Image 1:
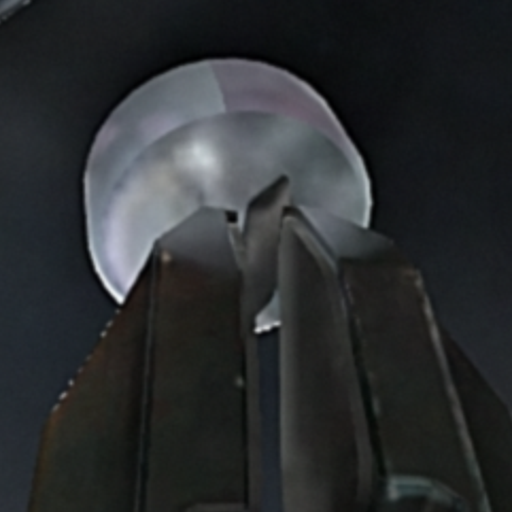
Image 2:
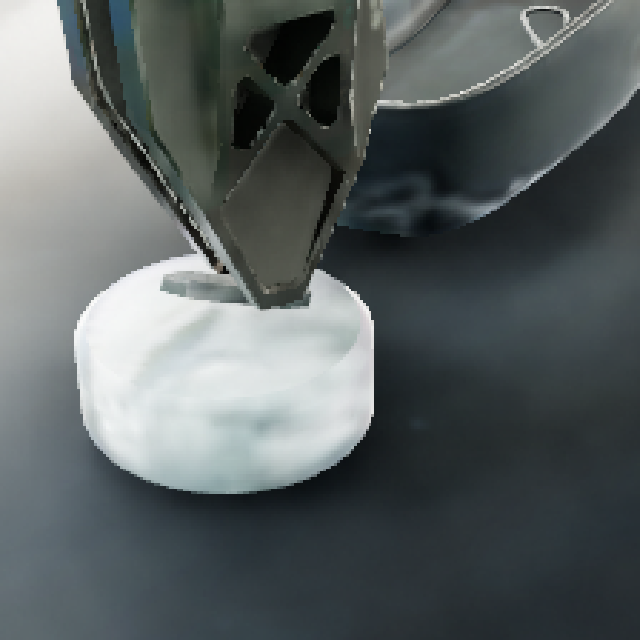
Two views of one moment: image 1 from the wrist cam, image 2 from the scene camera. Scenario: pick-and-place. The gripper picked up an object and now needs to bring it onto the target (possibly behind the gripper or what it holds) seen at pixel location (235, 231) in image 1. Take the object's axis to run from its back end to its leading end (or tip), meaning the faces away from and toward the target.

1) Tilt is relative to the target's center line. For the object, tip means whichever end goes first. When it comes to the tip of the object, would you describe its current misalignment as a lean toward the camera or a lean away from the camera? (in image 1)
Away

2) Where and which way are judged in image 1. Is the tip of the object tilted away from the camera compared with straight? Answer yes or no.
yes

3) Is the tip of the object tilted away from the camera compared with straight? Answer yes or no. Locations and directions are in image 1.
yes

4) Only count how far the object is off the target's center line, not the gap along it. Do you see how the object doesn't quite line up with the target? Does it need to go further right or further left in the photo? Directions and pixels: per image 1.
It needs to go further left.

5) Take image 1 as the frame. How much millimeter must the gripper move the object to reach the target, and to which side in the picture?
2.6 mm to the left
